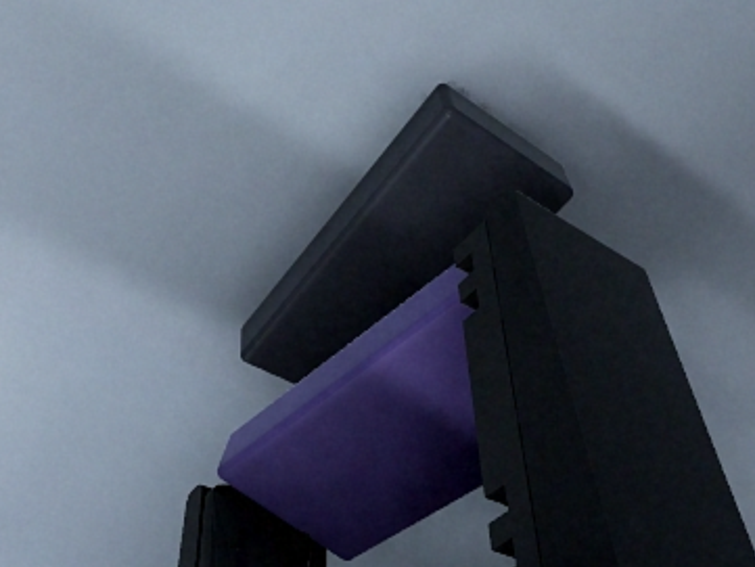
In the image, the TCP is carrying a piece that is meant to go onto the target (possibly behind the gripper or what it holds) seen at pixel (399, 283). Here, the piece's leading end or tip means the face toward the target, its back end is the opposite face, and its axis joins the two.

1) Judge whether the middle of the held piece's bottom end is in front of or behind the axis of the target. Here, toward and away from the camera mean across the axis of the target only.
in front

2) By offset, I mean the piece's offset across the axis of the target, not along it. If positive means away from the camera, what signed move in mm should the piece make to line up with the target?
+2 mm
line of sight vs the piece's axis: 44°
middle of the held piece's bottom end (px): (421, 393)
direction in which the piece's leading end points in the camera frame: [0.12, -0.68, 0.72]

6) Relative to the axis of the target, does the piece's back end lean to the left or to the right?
left

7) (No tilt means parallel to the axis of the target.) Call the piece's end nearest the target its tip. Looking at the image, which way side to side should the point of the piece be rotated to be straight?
Left

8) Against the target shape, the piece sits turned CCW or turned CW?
CW

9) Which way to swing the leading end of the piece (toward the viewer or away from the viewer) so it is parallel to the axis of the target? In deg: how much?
toward, 3°

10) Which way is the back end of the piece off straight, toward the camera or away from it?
Toward the camera, by 3°.
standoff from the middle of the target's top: 21 mm
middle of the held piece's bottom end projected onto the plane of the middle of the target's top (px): (400, 271)
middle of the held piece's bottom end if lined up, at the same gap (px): (419, 405)

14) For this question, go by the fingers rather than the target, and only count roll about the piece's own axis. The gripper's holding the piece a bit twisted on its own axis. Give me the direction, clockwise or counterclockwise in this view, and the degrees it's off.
Clockwise, 6°
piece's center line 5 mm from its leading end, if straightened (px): (427, 427)
